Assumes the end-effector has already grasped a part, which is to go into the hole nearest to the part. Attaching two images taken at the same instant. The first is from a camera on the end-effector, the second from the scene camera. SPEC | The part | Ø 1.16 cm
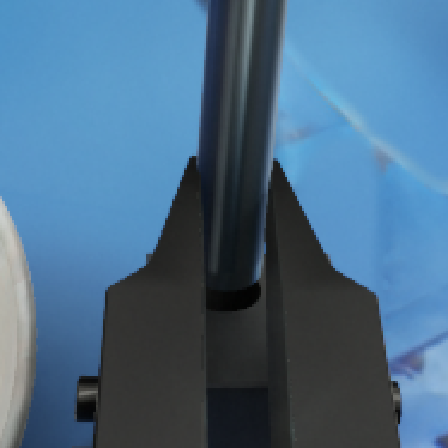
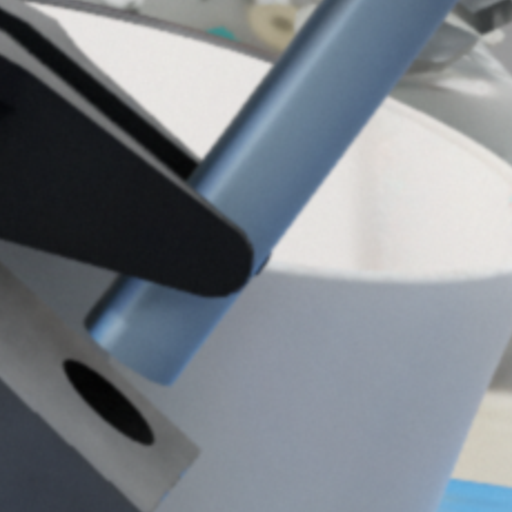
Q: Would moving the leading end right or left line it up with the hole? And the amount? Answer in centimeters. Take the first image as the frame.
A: 0.0 cm

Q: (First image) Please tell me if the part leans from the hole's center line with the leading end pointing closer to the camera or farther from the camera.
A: farther

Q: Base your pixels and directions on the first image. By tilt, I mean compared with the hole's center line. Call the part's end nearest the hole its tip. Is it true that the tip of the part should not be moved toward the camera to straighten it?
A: No

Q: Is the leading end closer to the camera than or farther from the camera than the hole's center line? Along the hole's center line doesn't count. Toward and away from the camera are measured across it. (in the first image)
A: closer

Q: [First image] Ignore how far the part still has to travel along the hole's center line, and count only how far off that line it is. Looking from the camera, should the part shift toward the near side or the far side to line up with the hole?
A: Far side
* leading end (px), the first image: (225, 266)
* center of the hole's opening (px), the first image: (222, 288)
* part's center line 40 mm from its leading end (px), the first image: (244, 47)
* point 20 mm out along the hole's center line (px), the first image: (231, 180)
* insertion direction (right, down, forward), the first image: [-0.08, 0.95, 0.31]
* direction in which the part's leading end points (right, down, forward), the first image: [-0.08, 0.90, 0.42]
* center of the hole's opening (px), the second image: (108, 402)
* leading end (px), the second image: (128, 351)
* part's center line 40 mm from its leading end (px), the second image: (353, 49)
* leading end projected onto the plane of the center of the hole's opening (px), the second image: (94, 388)
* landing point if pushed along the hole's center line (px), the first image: (223, 296)
